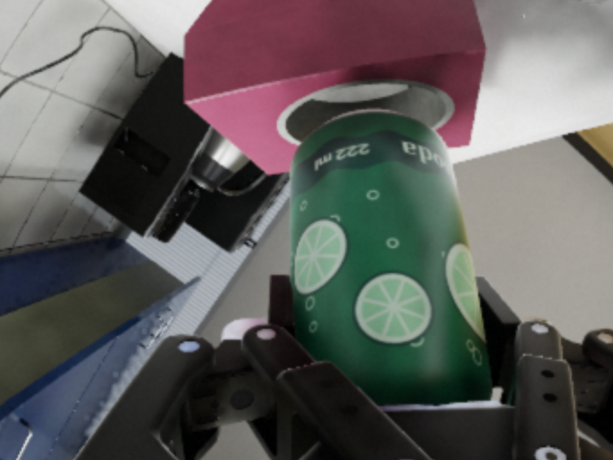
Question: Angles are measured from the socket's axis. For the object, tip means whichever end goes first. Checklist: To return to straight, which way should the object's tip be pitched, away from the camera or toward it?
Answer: The tip should be pitched 22° toward the camera.
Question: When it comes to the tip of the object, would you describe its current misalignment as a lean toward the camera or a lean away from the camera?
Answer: Away
